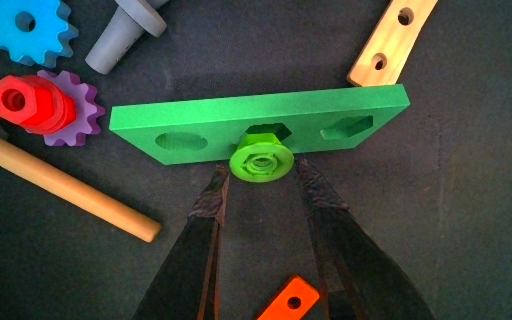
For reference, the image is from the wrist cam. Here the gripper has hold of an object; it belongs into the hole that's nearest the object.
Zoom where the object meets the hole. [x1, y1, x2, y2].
[190, 70, 320, 200]
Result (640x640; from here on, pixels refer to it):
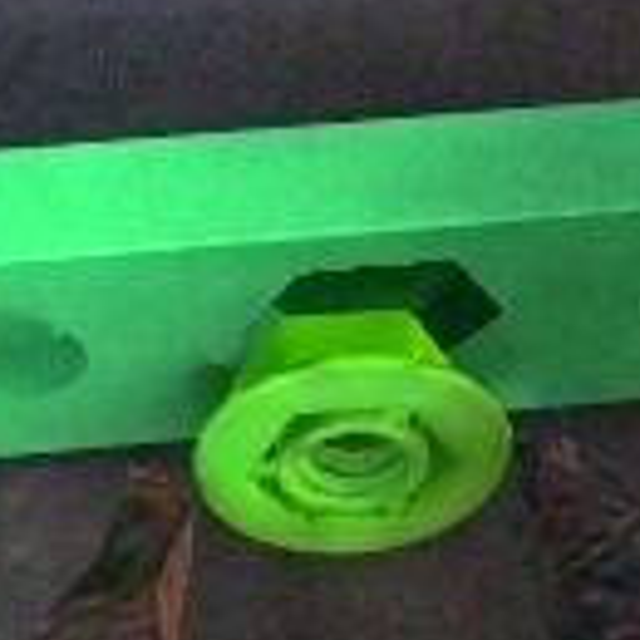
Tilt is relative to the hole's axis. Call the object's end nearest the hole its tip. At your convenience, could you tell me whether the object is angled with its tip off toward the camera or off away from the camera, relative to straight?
Away
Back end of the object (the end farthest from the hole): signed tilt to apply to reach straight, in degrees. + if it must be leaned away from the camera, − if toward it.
20°
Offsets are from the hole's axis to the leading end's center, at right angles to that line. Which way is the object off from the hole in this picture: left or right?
left
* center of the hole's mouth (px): (371, 324)
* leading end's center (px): (344, 386)
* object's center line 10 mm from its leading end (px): (351, 453)
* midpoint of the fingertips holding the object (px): (349, 445)
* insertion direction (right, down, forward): [-0.09, -0.95, 0.31]
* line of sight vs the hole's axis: 65 degrees
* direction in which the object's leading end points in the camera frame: [-0.07, -0.78, 0.62]
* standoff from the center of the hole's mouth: 7.6 mm
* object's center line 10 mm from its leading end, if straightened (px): (353, 467)
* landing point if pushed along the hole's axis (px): (338, 327)
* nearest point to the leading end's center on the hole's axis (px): (378, 383)
